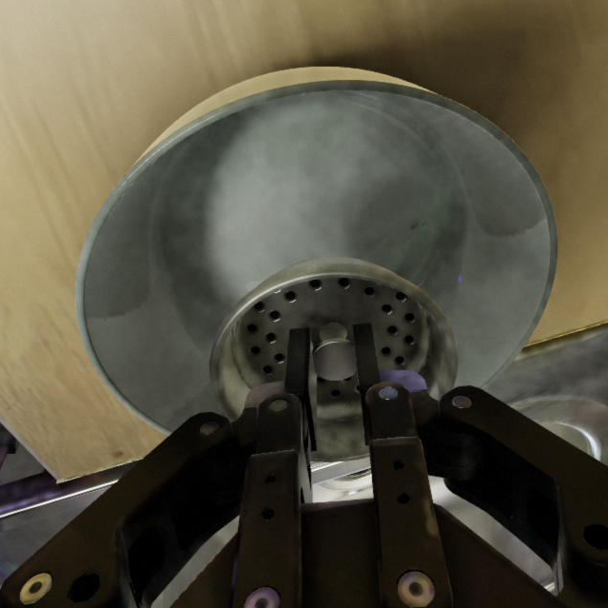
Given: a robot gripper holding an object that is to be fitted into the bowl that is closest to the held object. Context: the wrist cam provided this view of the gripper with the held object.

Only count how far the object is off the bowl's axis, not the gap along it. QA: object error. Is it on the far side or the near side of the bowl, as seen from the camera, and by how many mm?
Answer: Far side, 0.9 mm
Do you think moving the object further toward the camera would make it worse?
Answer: No
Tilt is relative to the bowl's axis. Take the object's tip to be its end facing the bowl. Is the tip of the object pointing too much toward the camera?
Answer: No
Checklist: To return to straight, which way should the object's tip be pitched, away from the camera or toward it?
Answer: The tip should be pitched 8° toward the camera.
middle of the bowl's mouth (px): (334, 317)
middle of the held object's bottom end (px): (331, 332)
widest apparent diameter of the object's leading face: 179 px
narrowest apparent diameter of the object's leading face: 143 px
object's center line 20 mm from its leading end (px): (334, 369)
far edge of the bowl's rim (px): (367, 448)
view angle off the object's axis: 37°
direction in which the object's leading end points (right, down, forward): [-0.05, -0.46, 0.88]
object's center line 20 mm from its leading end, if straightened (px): (342, 374)
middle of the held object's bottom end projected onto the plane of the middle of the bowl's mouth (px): (328, 321)
